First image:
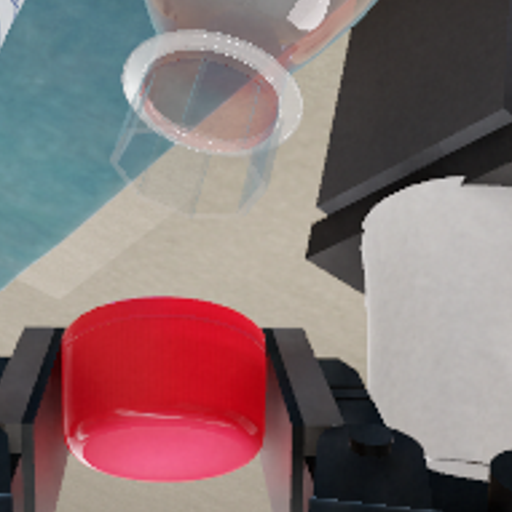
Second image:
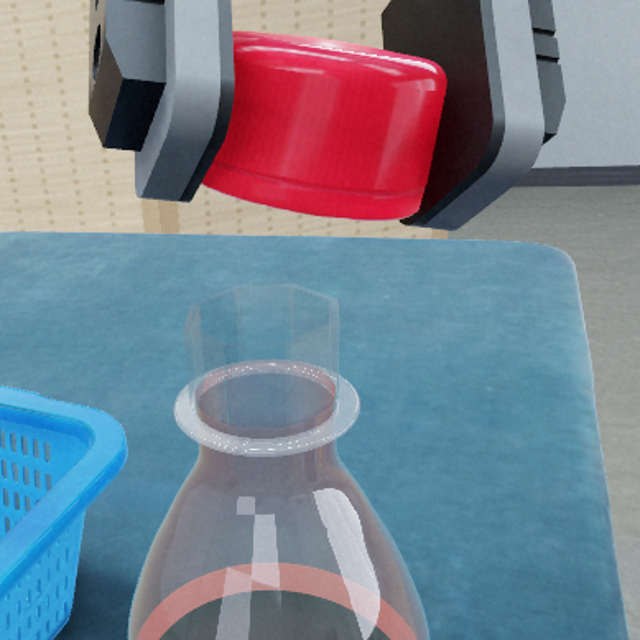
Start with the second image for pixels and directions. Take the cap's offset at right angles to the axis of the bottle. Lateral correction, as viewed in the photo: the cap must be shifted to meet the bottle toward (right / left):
Left
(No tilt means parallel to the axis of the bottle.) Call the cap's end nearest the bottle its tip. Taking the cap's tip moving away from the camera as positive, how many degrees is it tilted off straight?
-4°
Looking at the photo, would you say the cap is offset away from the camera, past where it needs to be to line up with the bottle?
No
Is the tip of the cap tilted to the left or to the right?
The tip is tilted to the left.
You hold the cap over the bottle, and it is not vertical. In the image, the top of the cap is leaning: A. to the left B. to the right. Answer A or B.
B
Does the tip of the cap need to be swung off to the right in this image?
Yes.
